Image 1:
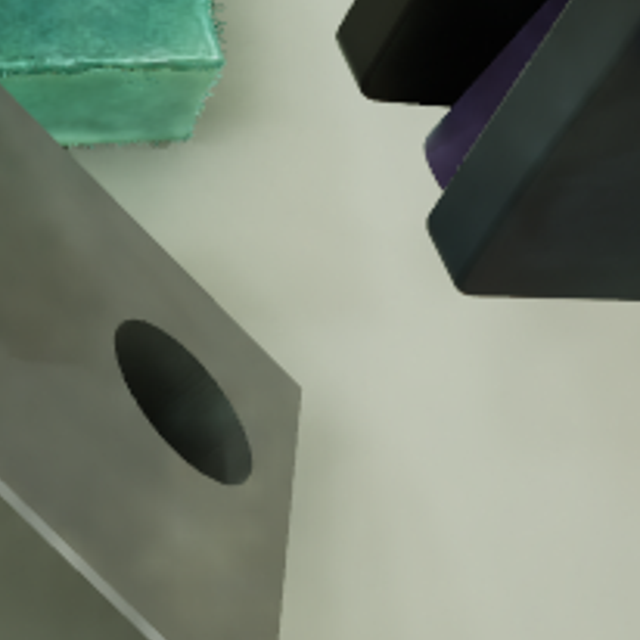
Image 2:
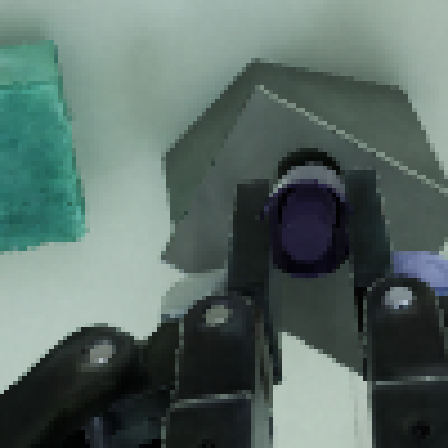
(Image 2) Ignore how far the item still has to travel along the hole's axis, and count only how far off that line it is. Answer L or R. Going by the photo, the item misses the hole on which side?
R

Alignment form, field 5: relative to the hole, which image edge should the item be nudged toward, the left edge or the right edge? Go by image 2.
Left edge

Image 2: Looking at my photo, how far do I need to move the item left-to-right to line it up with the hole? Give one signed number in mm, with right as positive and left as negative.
-2 mm

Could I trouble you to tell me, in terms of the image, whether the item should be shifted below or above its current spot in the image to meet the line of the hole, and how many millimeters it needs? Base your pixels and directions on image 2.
Below, 1 mm

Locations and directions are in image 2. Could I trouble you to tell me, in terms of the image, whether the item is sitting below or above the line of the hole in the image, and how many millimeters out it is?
Above, 1 mm

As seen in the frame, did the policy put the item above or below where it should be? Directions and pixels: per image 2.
Above

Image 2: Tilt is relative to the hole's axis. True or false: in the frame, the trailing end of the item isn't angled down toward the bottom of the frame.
False
